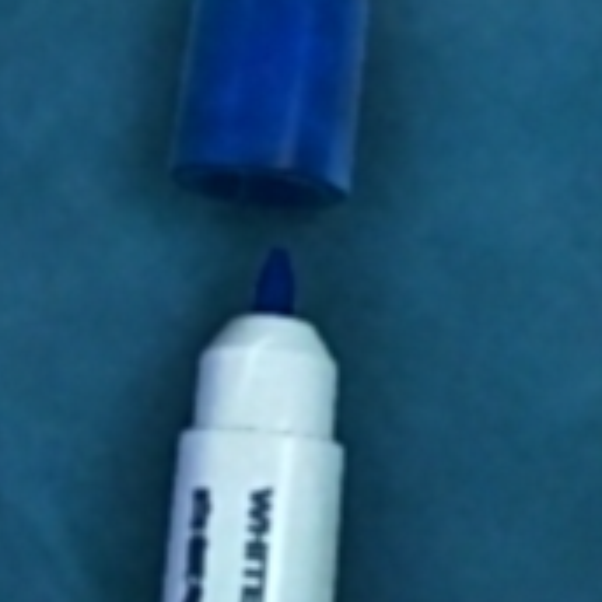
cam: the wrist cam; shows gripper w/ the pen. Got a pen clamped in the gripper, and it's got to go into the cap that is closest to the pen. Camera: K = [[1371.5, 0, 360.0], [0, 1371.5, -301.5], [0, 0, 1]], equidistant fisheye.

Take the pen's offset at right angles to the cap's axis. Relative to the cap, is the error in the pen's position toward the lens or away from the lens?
Toward the lens
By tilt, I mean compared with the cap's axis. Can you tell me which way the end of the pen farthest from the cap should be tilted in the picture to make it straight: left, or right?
Left
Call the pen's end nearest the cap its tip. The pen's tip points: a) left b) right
a
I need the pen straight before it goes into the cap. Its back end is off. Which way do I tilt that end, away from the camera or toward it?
Away from the camera.
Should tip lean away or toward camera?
toward
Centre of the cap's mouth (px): (257, 190)
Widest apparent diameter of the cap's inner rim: 130 px
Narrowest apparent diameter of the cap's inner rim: 30 px
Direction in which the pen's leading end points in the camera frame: [0.06, -0.76, 0.65]
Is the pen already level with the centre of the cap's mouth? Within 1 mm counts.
No
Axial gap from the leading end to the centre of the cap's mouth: 7 mm
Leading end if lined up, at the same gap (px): (249, 254)
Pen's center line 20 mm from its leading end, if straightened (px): (255, 442)
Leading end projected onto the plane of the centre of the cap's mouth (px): (286, 184)
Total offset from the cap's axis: 5 mm
